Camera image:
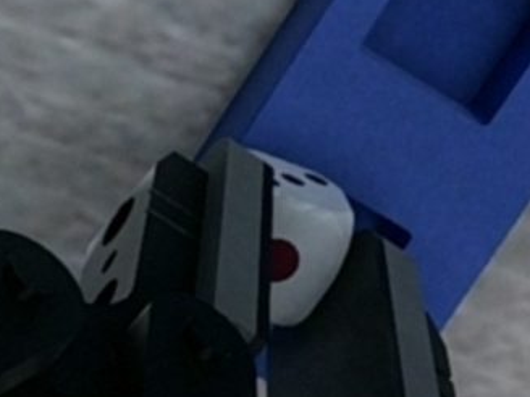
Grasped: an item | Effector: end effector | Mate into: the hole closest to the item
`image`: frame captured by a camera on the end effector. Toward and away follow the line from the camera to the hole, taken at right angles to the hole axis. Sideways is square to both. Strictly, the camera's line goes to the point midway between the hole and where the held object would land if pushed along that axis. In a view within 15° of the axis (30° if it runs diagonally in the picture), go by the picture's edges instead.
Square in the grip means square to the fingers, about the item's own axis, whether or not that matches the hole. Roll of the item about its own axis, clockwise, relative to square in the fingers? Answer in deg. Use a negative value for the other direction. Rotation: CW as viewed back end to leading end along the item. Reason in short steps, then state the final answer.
Across its leading end, its midline runs from (205, 192) to (315, 232)
Square in the fingers, that would run from (212, 181) to (309, 243)
So it's rolled about 13° counterclockwise
Answer: -13
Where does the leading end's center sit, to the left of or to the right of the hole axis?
left
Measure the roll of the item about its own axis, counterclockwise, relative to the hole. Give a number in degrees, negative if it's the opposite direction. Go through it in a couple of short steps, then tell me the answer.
Across its leading end, its midline runs from (205, 192) to (315, 232)
Matched to the hole, that would run from (210, 183) to (310, 241)
So it's rolled about 10° counterclockwise
Answer: 10
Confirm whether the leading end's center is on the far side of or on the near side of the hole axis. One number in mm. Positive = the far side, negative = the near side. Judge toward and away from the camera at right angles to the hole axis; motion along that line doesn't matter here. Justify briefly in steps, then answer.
Leading end at (261, 212), hole at (307, 261)
Gap along the axis ≈ 2.8 mm
Pushed straight in, it lands at (258, 205)
Its miss has a component of 70.3 px to the near side
Scale that way ≈ 6.83 px/mm
Offset = 70.3 / 6.83 = 10.3 mm
Answer: -10.3
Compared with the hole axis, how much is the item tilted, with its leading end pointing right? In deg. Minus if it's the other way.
1
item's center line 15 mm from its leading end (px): (275, 257)
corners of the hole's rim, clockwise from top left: (284, 158), (415, 234), (329, 361), (198, 289)
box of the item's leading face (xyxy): [183, 138, 338, 284]
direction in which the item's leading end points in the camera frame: [-0.09, -0.20, 0.98]
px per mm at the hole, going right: 7.3
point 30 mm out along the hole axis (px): (349, 364)
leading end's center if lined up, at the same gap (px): (310, 269)
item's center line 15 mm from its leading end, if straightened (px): (277, 256)
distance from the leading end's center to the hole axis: 10.8 mm
